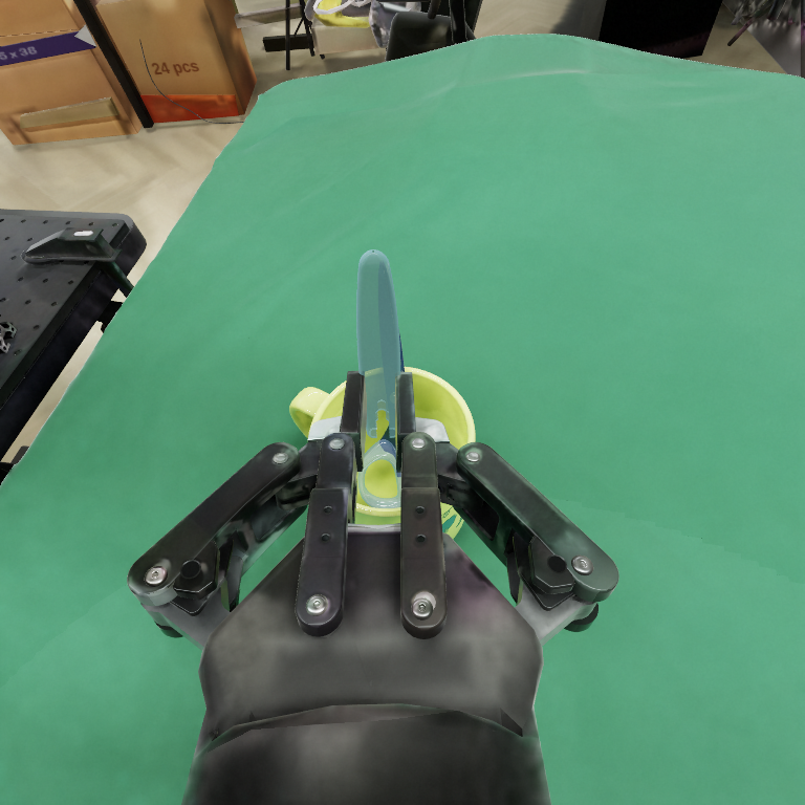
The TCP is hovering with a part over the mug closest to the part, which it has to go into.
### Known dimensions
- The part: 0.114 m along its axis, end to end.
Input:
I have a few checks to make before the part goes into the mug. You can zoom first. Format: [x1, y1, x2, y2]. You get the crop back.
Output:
[270, 280, 580, 590]
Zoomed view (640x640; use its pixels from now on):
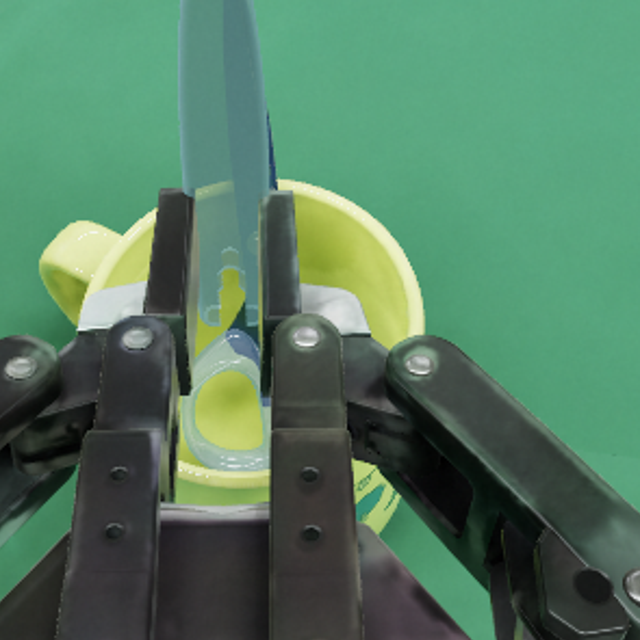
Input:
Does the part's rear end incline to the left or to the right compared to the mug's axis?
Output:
right
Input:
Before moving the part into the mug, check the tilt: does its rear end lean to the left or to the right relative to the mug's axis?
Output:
right
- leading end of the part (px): (233, 315)
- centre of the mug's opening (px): (247, 316)
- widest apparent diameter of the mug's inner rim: 324 px
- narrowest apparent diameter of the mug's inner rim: 283 px
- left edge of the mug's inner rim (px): (89, 356)
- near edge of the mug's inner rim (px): (286, 466)
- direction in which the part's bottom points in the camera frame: [-0.01, 0.53, 0.85]
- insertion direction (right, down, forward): [0.09, 0.53, 0.84]
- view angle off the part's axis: 28.5 deg
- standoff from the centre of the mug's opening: 2 mm
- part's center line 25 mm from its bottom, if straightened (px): (219, 262)
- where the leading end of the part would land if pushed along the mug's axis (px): (234, 318)
